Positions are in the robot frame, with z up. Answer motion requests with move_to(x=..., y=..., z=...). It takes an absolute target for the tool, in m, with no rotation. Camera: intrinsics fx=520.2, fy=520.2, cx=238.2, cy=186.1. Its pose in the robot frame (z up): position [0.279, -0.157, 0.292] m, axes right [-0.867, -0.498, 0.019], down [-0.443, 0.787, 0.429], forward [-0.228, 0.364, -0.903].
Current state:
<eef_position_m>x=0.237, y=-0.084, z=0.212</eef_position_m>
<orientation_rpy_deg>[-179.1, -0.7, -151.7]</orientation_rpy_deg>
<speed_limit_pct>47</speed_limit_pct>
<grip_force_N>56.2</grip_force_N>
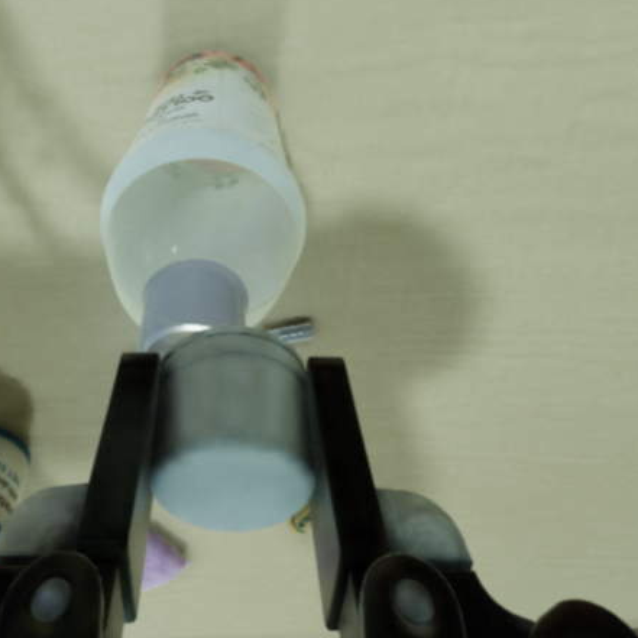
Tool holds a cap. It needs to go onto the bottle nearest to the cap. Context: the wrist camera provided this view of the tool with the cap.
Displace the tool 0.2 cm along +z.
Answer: move_to(x=0.237, y=-0.084, z=0.214)
